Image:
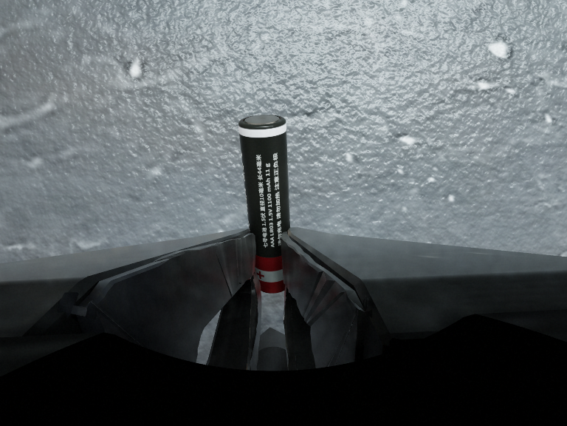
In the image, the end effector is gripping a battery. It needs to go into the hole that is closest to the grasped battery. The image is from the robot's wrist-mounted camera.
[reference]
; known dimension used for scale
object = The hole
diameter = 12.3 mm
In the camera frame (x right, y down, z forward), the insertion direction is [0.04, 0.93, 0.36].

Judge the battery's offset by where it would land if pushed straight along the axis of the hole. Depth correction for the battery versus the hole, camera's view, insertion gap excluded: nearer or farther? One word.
farther
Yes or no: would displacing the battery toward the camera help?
No
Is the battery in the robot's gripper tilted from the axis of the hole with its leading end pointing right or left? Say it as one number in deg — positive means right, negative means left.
1
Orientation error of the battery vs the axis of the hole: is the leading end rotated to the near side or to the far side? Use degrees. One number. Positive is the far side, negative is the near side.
7
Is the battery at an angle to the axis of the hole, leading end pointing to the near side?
no
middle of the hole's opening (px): (271, 360)
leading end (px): (273, 285)
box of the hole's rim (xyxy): [251, 346, 292, 376]
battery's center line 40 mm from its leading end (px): (263, 140)
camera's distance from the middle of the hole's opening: 11.9 cm
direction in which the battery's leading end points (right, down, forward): [0.04, 0.88, 0.47]
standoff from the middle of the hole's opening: 27.7 mm
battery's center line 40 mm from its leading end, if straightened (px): (264, 135)
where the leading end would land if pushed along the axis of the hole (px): (278, 365)
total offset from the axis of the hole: 2.7 mm
